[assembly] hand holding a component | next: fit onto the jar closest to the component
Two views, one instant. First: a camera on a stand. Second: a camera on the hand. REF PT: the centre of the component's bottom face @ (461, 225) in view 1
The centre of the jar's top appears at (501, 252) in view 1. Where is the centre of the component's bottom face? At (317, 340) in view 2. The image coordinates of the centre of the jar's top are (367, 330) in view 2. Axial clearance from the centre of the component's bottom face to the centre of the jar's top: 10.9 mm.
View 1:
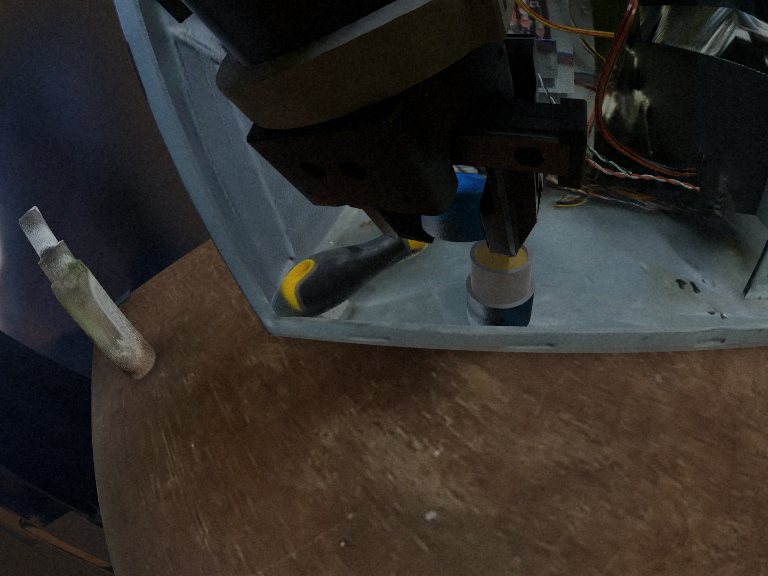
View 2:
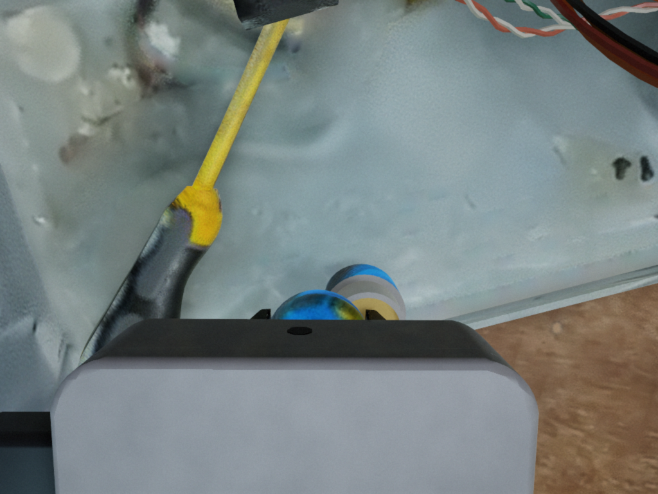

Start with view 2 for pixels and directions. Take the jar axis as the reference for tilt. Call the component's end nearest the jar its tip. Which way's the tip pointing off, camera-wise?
Away from the camera.
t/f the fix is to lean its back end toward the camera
false
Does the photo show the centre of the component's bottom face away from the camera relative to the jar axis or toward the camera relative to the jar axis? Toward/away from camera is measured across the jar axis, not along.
Toward
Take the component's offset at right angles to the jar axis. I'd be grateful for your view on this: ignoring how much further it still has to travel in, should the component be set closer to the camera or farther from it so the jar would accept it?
farther
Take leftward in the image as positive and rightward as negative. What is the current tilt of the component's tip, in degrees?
2°
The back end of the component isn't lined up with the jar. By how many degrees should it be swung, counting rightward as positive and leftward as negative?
-2°
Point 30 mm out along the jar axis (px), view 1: (501, 187)
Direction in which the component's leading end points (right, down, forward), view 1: [0.11, 0.83, 0.55]
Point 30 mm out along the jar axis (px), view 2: (376, 364)
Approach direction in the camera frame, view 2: [-0.01, -0.17, 0.99]
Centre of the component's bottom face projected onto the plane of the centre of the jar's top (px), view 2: (318, 329)
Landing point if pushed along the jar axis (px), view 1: (463, 246)
